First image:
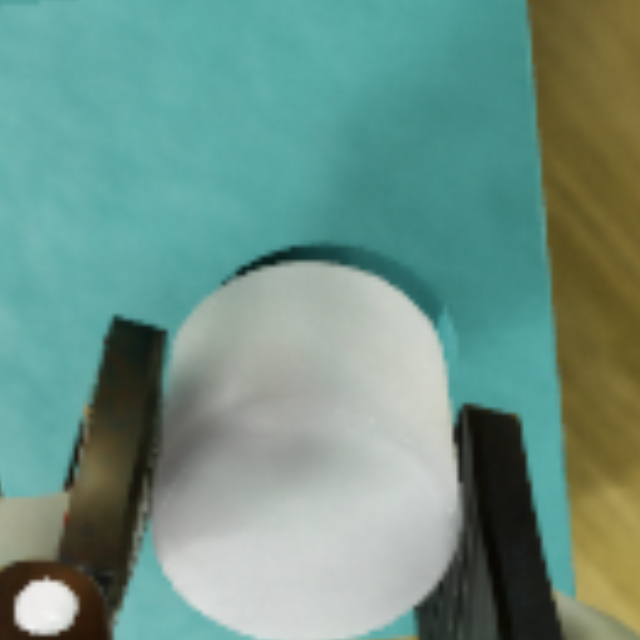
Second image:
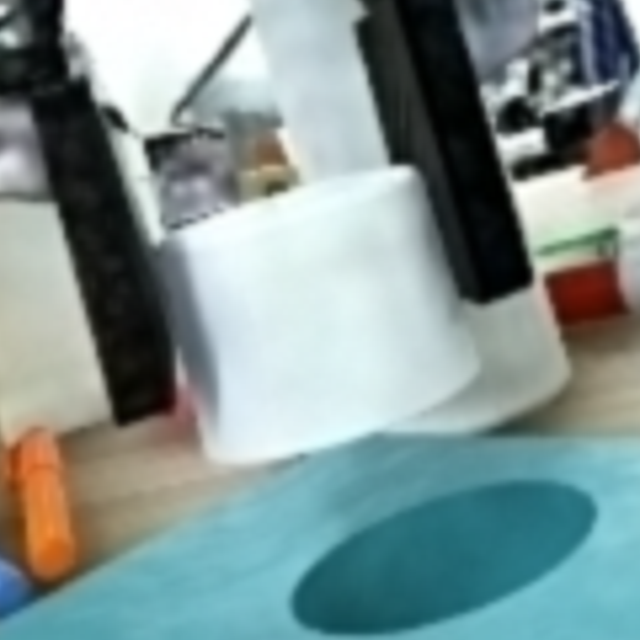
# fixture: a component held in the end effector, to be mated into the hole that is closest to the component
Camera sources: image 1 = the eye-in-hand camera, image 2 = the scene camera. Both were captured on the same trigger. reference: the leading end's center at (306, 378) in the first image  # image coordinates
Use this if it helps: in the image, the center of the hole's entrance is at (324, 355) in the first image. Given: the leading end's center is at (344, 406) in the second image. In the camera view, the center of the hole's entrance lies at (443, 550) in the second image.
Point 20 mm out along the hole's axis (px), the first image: (323, 456)
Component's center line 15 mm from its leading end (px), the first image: (306, 463)
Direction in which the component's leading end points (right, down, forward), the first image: [-0.02, -0.39, 0.92]
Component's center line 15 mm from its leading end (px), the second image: (310, 286)
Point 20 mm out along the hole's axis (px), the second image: (393, 381)
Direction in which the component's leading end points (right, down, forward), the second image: [0.28, 0.96, -0.05]
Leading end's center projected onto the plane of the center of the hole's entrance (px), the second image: (385, 545)
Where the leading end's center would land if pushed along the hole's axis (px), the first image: (308, 296)
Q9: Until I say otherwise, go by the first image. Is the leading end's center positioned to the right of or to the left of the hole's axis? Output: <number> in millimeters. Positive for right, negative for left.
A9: -2.2
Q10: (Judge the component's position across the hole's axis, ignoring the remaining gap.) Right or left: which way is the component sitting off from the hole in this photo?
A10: left
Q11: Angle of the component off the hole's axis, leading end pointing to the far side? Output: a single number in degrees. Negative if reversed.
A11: 0
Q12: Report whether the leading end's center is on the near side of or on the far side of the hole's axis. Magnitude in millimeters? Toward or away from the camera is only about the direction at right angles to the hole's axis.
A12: 9.8 mm to the near side
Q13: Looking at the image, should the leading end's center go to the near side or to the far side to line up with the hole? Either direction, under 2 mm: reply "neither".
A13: Far side
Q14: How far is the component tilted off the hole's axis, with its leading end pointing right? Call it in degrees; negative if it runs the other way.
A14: -1
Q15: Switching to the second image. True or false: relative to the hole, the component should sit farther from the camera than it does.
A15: False
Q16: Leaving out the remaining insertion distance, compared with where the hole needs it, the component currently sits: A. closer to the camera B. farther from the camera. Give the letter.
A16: B
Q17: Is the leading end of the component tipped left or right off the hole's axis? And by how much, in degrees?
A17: 1° left
